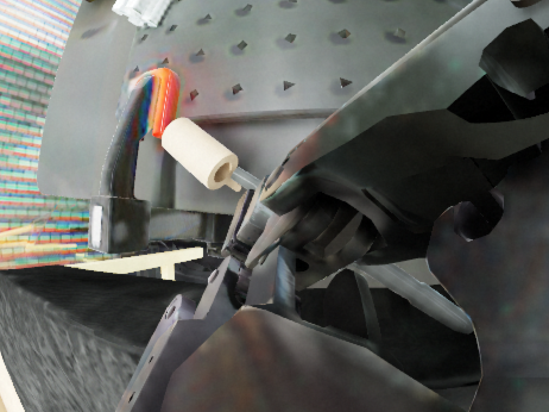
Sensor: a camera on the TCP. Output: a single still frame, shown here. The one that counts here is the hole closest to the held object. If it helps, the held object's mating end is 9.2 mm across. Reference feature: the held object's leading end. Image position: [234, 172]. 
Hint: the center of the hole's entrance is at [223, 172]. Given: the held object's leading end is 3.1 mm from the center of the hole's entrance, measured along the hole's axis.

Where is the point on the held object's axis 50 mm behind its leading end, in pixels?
[336, 239]
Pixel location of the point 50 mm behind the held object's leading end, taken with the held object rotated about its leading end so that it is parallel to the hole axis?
[331, 250]
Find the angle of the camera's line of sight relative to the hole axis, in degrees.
62°
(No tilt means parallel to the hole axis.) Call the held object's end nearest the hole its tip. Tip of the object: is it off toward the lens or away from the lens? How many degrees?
Toward the lens, 12°
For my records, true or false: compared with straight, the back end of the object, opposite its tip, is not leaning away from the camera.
False
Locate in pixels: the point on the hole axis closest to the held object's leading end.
[228, 176]
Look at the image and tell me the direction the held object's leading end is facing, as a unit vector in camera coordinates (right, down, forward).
[-0.83, -0.55, 0.12]
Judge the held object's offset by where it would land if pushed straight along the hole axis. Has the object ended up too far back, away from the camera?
Yes
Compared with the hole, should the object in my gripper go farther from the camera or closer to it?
It should go closer to the camera.
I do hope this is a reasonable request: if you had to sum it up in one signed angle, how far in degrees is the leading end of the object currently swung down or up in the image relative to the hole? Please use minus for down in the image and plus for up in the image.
-5°
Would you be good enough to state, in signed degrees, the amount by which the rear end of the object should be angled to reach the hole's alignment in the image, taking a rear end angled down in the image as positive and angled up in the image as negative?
+5°
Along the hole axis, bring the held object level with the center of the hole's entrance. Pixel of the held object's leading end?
[229, 168]
